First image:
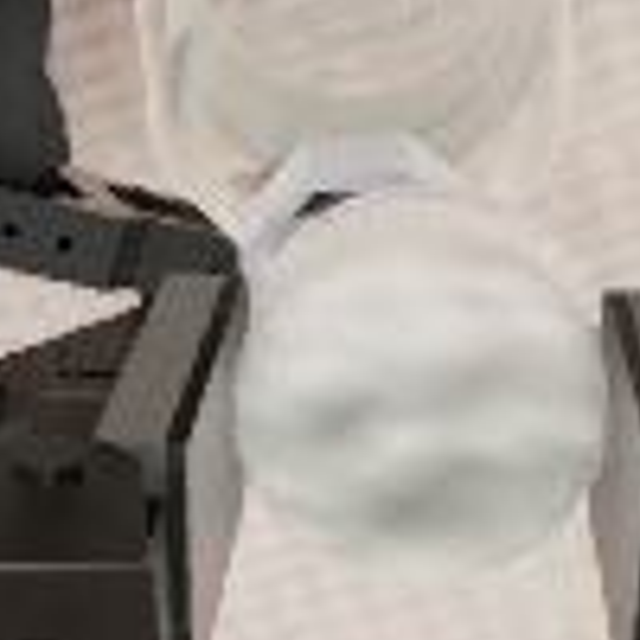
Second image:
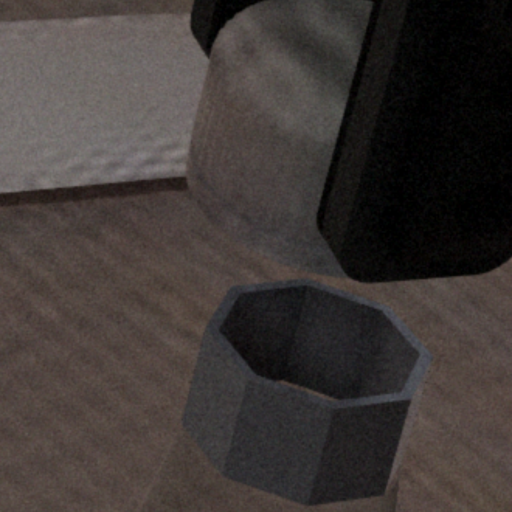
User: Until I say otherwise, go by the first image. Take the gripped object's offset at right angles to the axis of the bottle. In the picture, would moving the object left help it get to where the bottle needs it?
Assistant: Yes
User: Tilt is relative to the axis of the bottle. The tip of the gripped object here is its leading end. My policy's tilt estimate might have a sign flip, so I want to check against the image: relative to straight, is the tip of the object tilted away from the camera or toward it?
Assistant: The tip is tilted away from the camera.
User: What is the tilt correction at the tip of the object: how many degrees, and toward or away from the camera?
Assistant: 2° toward the camera
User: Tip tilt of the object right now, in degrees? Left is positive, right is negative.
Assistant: -3°
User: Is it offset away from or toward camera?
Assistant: Toward
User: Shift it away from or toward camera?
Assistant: Away
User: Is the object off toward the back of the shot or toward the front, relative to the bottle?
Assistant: Toward the front
